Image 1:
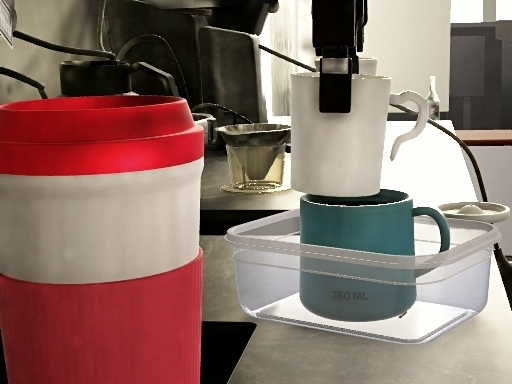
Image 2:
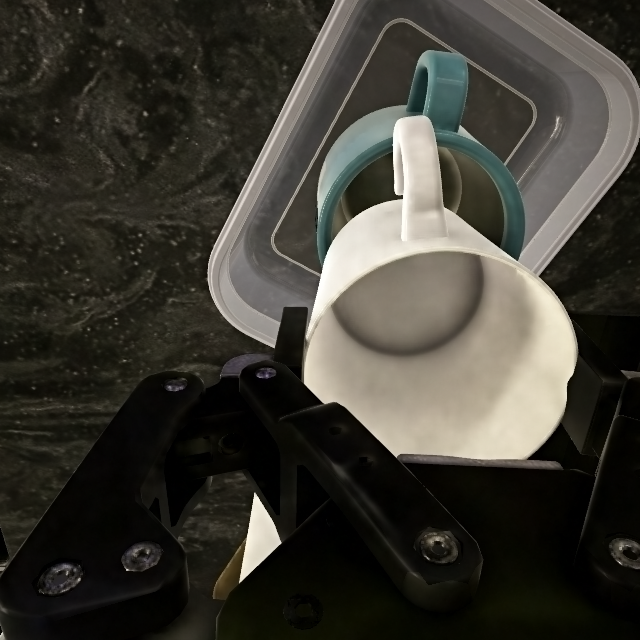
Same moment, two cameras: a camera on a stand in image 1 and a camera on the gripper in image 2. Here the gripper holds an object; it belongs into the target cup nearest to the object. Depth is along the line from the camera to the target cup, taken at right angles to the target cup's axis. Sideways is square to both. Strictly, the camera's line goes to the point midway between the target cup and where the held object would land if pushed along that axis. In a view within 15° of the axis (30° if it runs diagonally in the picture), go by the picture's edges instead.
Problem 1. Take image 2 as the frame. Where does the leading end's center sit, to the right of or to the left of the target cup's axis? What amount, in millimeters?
left, 11.6 mm

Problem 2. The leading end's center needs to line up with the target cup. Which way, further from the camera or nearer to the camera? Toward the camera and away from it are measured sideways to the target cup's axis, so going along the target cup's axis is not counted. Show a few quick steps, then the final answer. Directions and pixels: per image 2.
Image 2: leading end at (403, 280), target cup at (420, 239)
Image 1: leading end at (334, 189), target cup at (356, 196)
Let g be the gap along the axis, d the offset away from image 2's camera, and s the offset to the right in image 2
s ≈ -11.6 mm
In image 2 it looks 12.2 mm out along the axis: 0.34 g + 0.94 d + 0.07 s = 12.2
In image 1 it looks 5.4 mm out along the axis: 0.99 g - 0.06 d - 0.16 s = 5.4
Solving: g = 4.3 mm, d = 12.3 mm
Answer: nearer

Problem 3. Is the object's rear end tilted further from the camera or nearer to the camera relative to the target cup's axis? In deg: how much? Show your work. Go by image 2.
Leading end at (403, 280)
50 mm back along its center line: (420, 330)
If it were straight, that would be at (419, 340)
The difference has a component of 9.2 px nearer to the camera
At about 2.75 px/mm, that's 9.2 / 2.75 = 3.3 mm
Its rear end leans asin(3.3 / 50) = 4° that way, so its leading end points further from the camera
Answer: nearer, 4°

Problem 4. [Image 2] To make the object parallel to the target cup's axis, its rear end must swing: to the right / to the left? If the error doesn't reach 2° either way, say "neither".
neither
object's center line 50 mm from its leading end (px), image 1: (338, 121)
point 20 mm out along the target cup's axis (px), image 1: (355, 169)
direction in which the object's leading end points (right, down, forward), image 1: [-0.04, 0.98, 0.17]
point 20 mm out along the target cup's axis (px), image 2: (427, 257)
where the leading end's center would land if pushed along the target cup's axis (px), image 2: (402, 276)
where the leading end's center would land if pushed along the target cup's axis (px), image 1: (334, 195)

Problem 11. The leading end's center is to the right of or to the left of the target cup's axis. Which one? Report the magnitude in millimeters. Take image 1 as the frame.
left, 15.4 mm
